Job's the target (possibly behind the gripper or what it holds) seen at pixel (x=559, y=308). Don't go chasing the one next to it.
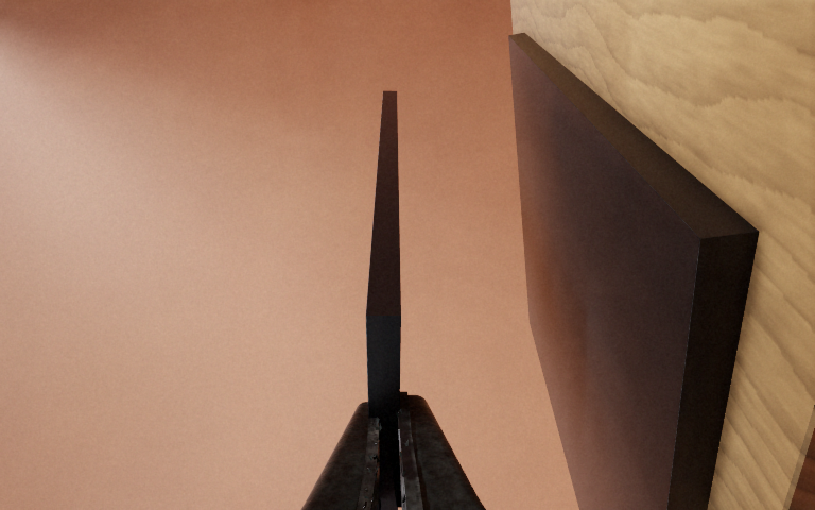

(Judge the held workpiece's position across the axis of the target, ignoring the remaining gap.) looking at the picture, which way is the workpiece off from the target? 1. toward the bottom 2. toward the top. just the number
1
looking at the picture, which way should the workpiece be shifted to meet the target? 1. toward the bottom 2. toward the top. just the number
2
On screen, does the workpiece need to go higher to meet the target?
Yes
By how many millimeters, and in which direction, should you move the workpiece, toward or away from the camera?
22.6 mm toward the camera
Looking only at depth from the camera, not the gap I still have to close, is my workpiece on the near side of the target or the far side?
It's on the far side.
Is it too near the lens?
No
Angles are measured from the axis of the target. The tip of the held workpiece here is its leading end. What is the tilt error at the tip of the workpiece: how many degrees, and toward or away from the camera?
10° away from the camera
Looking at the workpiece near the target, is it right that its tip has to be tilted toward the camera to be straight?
Yes
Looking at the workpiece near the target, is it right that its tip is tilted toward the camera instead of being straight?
No
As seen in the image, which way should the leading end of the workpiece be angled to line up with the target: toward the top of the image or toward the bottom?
top
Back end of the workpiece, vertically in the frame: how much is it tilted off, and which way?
7°, up
